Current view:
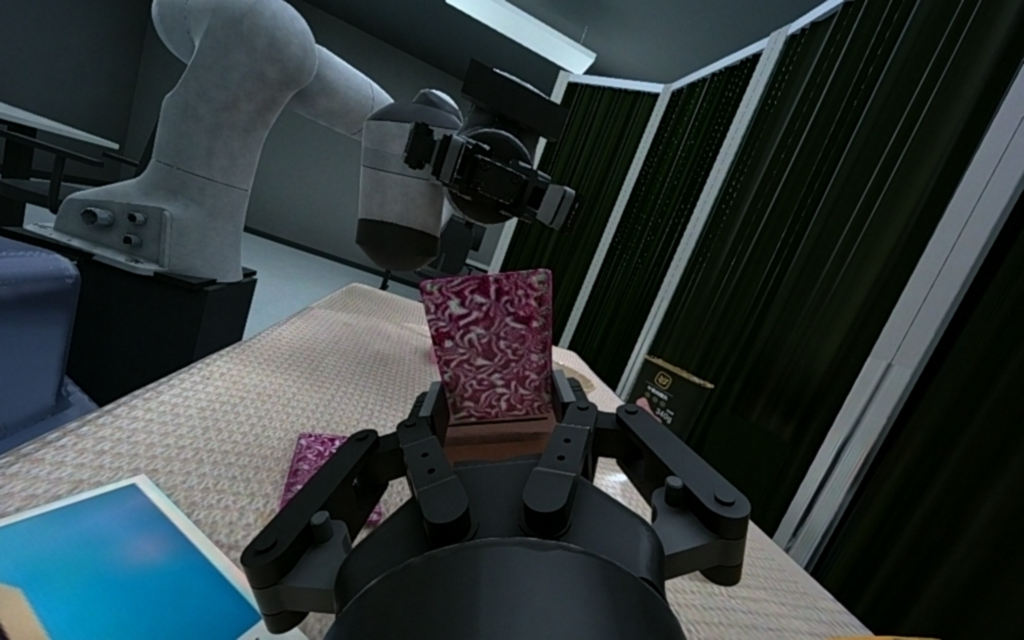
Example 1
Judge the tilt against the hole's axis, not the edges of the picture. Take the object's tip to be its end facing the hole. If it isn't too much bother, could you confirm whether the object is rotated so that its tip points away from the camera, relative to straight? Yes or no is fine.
No
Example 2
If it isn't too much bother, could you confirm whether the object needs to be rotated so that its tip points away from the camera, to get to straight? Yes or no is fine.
Yes
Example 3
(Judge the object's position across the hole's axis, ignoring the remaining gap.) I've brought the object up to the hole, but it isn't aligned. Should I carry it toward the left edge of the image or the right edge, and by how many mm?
The left edge, 2.9 mm
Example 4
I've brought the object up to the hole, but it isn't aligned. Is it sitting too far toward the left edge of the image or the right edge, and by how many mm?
The right edge, 2.9 mm
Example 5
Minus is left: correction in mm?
-2.9 mm
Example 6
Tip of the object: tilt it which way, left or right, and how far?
2° to the left
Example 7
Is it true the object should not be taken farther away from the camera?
No
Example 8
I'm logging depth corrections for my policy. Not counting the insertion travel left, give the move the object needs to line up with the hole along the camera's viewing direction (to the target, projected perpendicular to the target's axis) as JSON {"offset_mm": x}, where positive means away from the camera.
{"offset_mm": 1.6}
